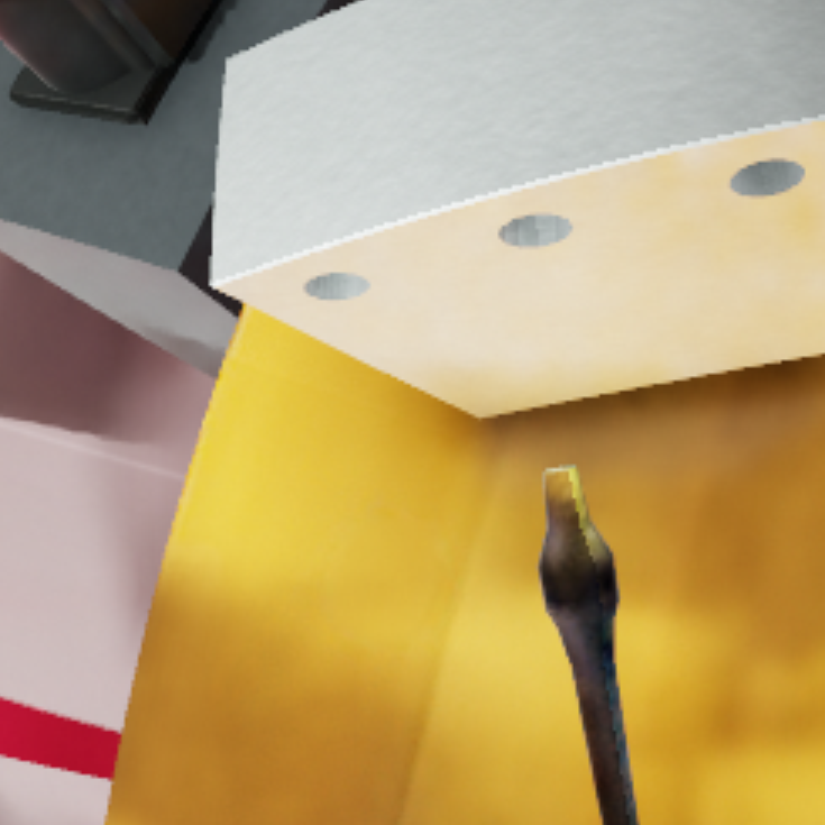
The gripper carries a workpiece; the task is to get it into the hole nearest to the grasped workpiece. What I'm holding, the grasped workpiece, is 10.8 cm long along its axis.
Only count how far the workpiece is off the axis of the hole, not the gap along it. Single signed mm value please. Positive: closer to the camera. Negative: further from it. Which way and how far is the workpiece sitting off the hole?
2

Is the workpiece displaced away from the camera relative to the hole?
No

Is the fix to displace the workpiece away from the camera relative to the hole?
Yes

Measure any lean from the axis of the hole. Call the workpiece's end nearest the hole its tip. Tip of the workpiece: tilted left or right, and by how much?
Left by 3°

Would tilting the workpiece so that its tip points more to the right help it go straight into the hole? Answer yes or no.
yes

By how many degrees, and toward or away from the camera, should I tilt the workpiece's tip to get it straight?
17 degrees, away from the camera.

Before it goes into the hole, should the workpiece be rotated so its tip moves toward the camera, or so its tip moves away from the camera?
It should be rotated so its tip moves away from the camera.

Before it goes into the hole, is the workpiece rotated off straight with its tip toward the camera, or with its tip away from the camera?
It's rotated with its tip toward the camera.
